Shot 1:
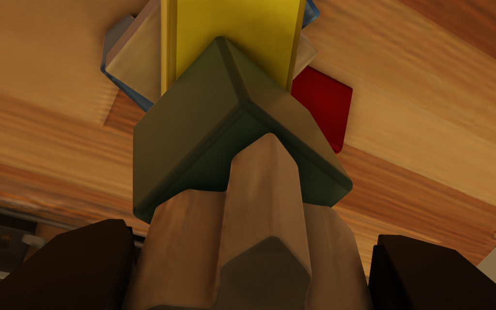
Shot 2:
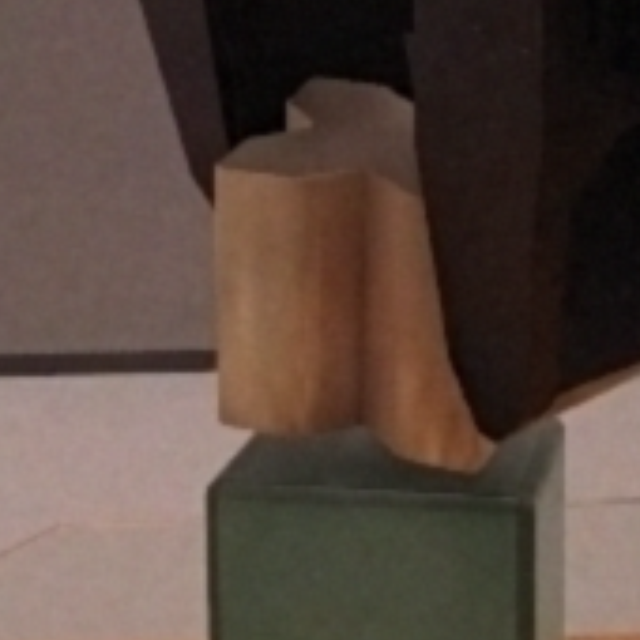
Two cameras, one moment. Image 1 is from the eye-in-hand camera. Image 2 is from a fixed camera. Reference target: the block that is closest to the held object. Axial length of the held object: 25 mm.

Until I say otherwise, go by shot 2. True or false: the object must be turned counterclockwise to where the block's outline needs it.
True

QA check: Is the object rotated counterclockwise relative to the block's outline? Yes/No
No

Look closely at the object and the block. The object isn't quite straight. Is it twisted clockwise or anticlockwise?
clockwise

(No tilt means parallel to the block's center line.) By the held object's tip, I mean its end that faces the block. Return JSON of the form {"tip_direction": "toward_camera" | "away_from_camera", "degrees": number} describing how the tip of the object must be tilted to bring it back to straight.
{"tip_direction": "toward_camera", "degrees": 13.8}

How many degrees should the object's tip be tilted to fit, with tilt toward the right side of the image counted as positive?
1.7°

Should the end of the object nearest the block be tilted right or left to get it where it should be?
right

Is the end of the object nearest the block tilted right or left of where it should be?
left
